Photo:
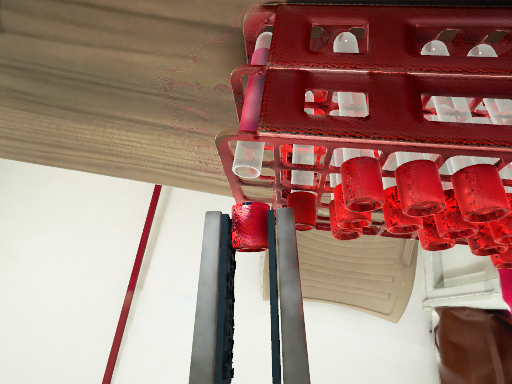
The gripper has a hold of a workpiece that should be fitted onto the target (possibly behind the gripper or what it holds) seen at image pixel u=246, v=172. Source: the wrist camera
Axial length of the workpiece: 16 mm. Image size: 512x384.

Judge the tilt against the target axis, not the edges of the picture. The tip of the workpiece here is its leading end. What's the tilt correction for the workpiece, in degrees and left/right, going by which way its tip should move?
10° right
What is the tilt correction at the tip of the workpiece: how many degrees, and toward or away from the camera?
6° away from the camera
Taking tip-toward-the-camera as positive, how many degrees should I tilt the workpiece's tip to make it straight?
-6 degrees
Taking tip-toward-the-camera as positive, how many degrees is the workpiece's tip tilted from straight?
6 degrees
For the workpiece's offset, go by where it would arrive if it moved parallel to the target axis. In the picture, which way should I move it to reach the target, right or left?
left
